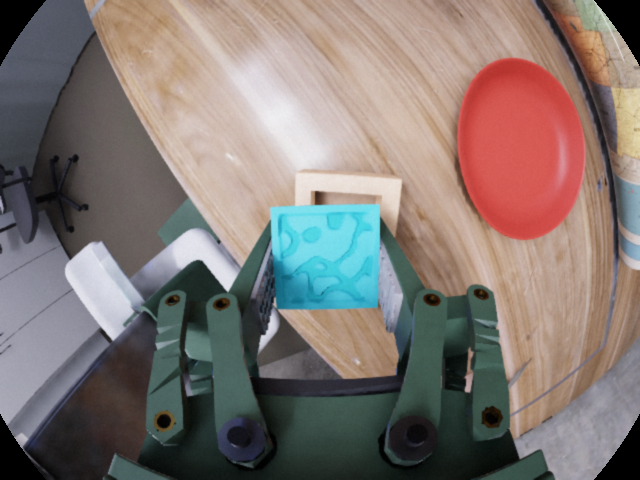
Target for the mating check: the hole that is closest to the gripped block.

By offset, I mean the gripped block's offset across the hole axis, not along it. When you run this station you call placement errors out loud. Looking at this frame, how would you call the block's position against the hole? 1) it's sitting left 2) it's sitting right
1

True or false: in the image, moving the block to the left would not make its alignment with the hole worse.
False

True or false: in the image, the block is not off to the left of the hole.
False

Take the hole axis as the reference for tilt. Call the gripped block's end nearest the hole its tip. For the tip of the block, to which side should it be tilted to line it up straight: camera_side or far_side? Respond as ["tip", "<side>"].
["tip", "camera_side"]

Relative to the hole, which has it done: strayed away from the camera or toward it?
away

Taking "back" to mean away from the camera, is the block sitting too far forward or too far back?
too far back

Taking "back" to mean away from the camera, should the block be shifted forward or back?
forward

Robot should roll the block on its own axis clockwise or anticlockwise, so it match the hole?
clockwise

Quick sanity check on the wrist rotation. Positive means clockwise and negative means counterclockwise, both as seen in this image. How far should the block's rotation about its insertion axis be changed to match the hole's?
4°

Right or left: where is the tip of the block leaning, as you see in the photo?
left
